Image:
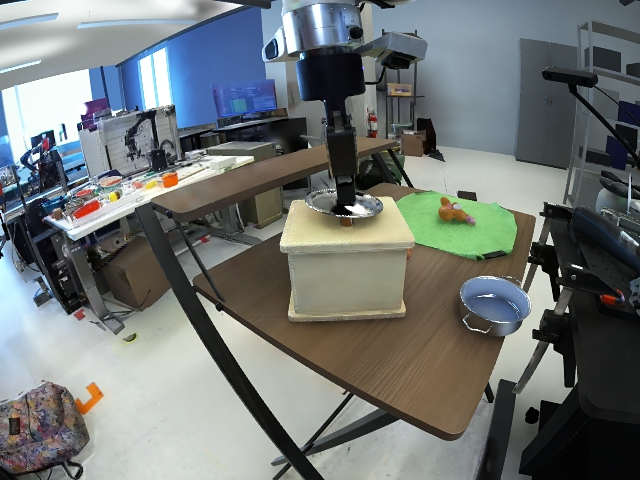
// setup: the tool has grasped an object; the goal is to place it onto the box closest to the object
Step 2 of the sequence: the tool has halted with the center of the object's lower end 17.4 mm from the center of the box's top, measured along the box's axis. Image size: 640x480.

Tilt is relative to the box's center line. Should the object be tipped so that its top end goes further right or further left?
left

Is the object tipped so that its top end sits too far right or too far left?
right

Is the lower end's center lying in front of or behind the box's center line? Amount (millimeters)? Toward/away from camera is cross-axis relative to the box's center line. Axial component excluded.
Hard to tell from this view: probably between 9.0 mm in front and 6.0 mm behind. I'd look again from closer, or from another side.
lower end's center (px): (344, 203)
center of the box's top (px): (344, 216)
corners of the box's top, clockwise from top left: (292, 199), (391, 196), (416, 240), (278, 246)
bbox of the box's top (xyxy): [278, 196, 416, 246]
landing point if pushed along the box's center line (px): (344, 216)
